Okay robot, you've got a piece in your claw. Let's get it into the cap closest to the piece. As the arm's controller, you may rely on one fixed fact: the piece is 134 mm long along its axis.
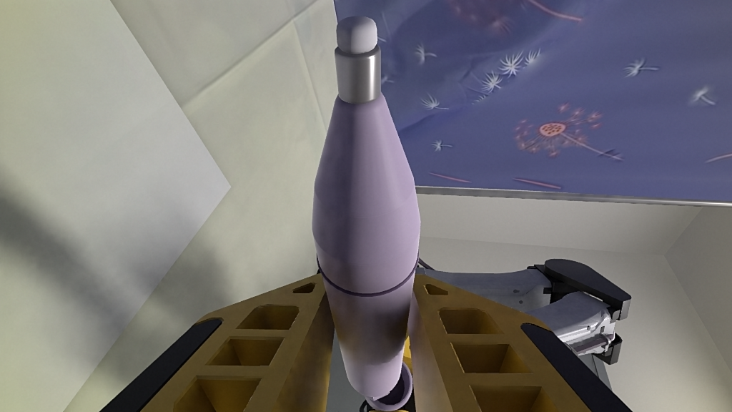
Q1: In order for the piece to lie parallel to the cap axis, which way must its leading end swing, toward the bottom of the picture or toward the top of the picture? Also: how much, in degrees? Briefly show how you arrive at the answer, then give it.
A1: Leading end at (373, 377)
50 mm back along its center line: (371, 327)
If it were straight, that would be at (392, 344)
The difference has a component of 16.7 px toward the top of the picture
At about 3.44 px/mm, that's 16.7 / 3.44 = 4.9 mm
Its rear end leans asin(4.9 / 50) = 6° that way, so its leading end points toward the bottom of the picture
Answer: up, 6°

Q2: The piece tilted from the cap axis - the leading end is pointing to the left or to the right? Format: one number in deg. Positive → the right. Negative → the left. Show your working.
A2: Leading end at (373, 377)
50 mm back along its center line: (371, 327)
If it were straight, that would be at (392, 344)
The difference has a component of 20.4 px to the left
At about 3.27 px/mm, that's 20.4 / 3.27 = 6.2 mm
Its rear end leans asin(6.2 / 50) = 7° that way, so its leading end points to the right
Answer: +7

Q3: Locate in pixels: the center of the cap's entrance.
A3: (388, 380)

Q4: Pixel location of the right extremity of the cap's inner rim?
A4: (409, 380)

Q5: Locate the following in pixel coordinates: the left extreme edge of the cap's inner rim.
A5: (367, 379)

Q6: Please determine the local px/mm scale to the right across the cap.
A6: 2.3

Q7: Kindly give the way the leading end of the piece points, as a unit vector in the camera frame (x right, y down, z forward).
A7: [0.03, 0.70, 0.71]

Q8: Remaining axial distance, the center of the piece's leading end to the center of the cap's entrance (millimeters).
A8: Hard to tell when looking along the axis: about 0 to 12 mm. A look from the side would settle it.

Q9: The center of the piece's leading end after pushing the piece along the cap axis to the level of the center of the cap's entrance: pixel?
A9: (372, 379)
